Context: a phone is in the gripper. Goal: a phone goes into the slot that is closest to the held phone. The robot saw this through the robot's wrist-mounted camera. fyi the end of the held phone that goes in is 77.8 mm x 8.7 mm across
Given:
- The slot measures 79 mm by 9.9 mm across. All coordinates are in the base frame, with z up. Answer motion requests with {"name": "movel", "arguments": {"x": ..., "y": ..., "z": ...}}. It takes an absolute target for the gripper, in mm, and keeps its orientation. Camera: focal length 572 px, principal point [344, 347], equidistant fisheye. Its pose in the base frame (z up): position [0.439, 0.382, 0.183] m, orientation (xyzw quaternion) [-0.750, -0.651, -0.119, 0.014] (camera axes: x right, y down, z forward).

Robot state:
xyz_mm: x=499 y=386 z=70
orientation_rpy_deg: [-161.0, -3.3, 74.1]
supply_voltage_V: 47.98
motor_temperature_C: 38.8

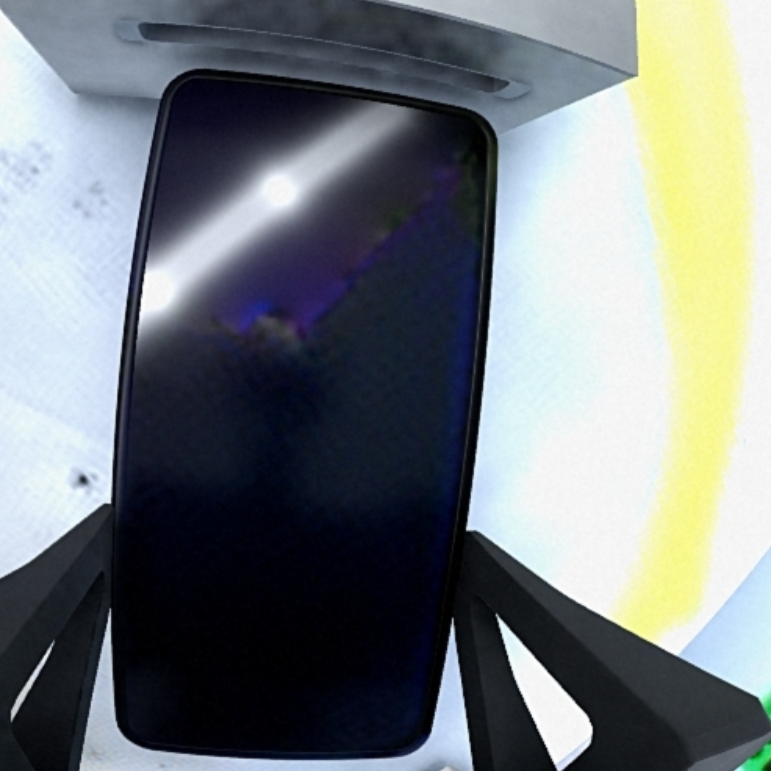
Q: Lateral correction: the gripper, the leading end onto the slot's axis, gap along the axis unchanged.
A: {"name": "movel", "arguments": {"x": 498, "y": 382, "z": 84}}
